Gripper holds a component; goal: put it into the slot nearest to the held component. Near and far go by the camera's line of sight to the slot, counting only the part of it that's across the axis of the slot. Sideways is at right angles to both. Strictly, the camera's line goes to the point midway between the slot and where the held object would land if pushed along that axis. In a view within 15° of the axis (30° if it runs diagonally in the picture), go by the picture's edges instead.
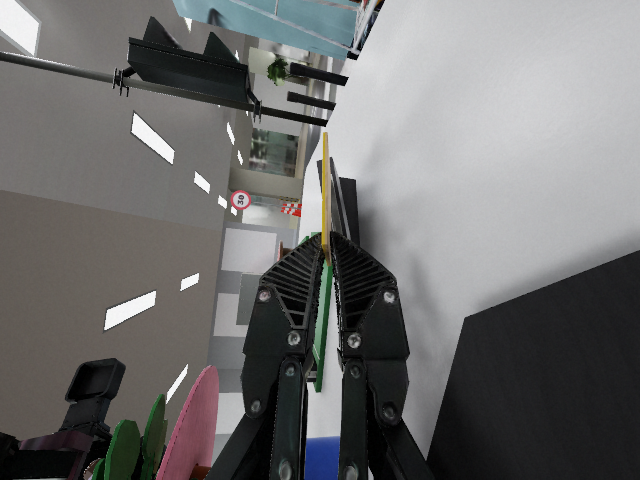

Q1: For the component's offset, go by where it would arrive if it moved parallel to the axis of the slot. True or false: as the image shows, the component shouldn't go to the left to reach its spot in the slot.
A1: True

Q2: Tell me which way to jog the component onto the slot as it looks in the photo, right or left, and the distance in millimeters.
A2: Right, 4 millimeters

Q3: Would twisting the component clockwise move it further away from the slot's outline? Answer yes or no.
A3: Yes

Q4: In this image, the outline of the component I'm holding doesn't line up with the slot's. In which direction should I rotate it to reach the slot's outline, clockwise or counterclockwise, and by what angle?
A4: Counterclockwise, 8.5°.

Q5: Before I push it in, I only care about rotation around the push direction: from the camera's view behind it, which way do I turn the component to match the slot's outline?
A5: Counterclockwise

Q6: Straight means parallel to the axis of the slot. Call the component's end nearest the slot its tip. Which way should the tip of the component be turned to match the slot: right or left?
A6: Right

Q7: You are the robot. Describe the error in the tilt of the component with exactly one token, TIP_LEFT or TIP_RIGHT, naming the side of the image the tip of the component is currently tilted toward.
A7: TIP_LEFT

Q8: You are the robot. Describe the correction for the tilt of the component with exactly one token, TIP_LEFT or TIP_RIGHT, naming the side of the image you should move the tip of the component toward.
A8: TIP_RIGHT

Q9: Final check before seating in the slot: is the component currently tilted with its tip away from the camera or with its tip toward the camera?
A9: It is tilted with its tip 4.8° away from the camera.

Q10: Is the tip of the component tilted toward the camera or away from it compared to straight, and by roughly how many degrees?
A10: Away from the camera, 4.8°

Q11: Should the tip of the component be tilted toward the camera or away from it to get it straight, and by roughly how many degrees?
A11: Toward the camera, 4.8°
